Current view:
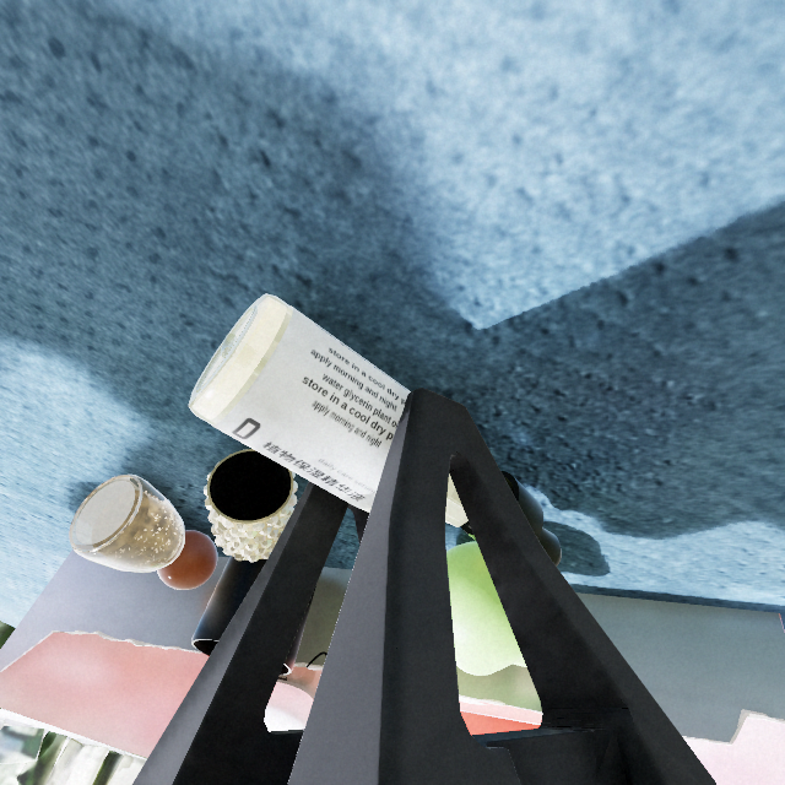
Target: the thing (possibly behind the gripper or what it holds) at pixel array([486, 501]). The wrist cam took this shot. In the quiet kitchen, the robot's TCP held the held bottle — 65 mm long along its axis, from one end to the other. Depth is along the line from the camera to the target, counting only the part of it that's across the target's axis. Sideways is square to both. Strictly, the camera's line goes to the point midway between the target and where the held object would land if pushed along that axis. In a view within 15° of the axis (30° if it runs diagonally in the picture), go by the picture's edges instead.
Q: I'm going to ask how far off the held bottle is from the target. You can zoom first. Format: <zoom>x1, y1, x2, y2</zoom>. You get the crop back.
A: <zoom>320, 320, 610, 610</zoom>
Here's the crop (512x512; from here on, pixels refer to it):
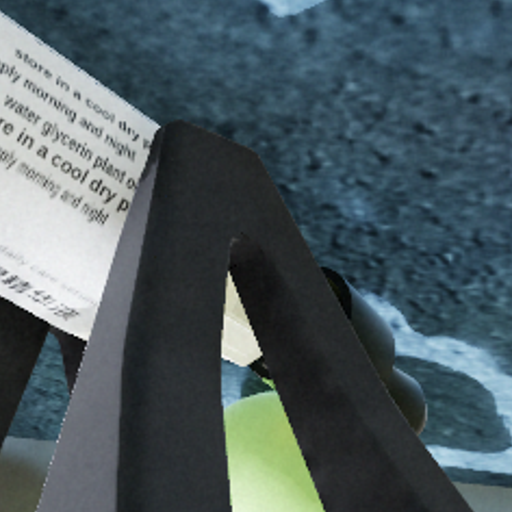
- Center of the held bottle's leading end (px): x=254, y=318
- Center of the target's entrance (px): x=294, y=321
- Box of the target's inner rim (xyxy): [248, 273, 343, 371]
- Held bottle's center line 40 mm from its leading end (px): x=17, y=167
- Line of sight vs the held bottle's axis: 54°
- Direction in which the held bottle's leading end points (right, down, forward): [0.75, 0.53, 0.39]
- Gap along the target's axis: 6.3 mm
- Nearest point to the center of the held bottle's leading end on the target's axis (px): x=269, y=297
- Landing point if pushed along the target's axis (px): x=280, y=341
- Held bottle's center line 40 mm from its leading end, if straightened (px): x=53, y=140
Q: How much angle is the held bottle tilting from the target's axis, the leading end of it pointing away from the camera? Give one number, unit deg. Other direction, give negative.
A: -5
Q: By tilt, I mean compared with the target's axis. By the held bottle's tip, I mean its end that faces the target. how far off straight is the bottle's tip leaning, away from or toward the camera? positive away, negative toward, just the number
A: -5°
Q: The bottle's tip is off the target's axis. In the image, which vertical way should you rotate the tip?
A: Down
